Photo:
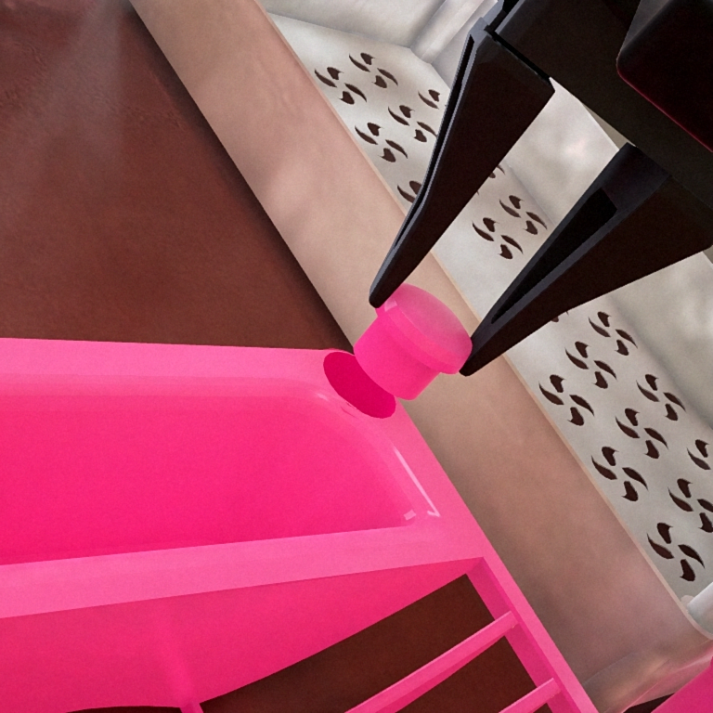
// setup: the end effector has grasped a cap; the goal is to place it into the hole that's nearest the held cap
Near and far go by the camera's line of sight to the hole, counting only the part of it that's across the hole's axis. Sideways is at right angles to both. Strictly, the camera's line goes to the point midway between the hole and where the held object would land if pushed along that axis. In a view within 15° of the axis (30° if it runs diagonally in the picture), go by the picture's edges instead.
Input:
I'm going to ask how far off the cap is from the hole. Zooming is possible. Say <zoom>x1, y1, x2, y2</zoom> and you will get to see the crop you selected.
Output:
<zoom>270, 240, 470, 440</zoom>
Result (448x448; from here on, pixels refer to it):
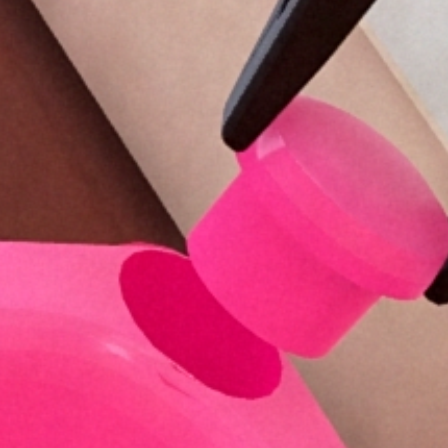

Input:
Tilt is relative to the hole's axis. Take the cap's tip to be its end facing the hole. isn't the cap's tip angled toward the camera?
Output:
yes

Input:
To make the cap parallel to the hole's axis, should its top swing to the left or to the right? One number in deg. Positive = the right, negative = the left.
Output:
0

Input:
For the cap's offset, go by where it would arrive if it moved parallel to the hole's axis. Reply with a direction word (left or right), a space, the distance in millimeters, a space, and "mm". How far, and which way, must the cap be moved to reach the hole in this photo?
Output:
left 2.7 mm

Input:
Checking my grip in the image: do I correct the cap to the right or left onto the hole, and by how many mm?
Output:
Left, 2.7 mm
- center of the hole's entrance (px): [200, 324]
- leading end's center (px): [260, 291]
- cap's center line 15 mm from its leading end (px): [337, 203]
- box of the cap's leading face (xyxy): [187, 225, 332, 358]
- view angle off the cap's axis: 67°
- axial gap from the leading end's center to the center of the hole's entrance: 8.7 mm
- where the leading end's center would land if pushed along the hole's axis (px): [218, 338]
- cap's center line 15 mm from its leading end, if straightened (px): [333, 207]
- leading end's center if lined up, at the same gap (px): [241, 277]
